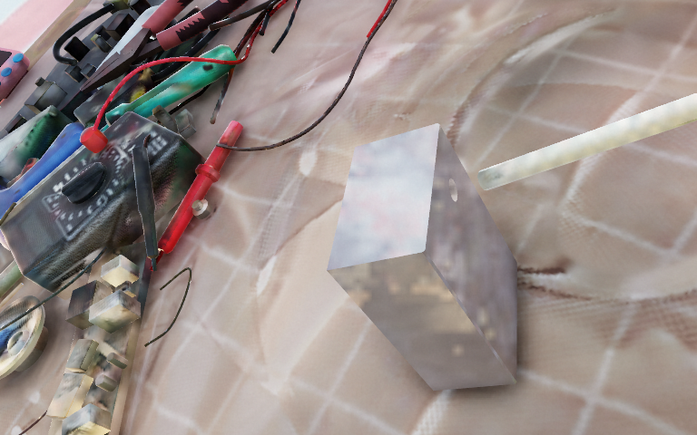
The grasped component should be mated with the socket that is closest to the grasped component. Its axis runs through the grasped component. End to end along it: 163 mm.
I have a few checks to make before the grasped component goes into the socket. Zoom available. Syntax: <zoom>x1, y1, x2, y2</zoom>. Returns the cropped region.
<zoom>430, 120, 580, 270</zoom>
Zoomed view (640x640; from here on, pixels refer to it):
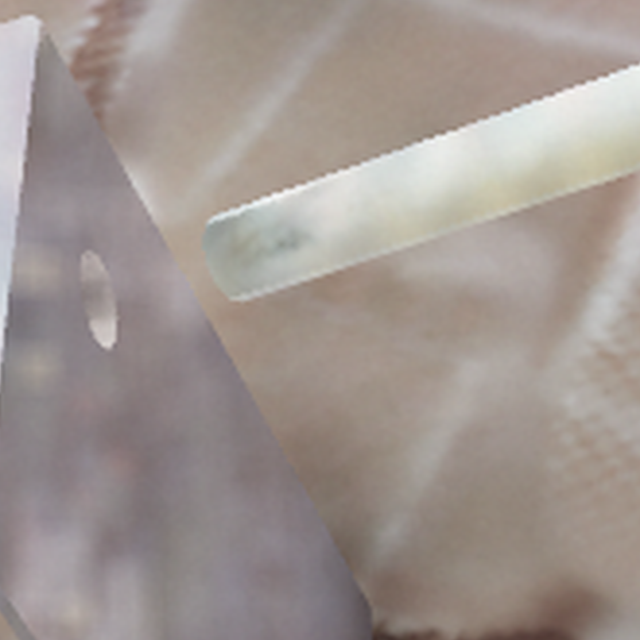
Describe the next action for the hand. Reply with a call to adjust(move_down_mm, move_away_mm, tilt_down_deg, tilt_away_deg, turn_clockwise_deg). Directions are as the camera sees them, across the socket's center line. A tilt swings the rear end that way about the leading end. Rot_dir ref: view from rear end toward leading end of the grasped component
adjust(0.6, 0.0, 7, 12, 0)
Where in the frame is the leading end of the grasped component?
(226, 259)
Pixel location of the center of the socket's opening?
(98, 298)
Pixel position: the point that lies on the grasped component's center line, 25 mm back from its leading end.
(560, 135)
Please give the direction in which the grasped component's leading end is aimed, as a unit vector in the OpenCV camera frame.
[-0.72, 0.28, 0.64]
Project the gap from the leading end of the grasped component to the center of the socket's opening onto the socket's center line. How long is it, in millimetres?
10 mm
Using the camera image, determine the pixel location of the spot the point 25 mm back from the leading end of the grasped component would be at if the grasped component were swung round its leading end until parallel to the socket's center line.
(594, 172)
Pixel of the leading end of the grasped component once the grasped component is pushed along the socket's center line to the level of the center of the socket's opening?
(96, 290)
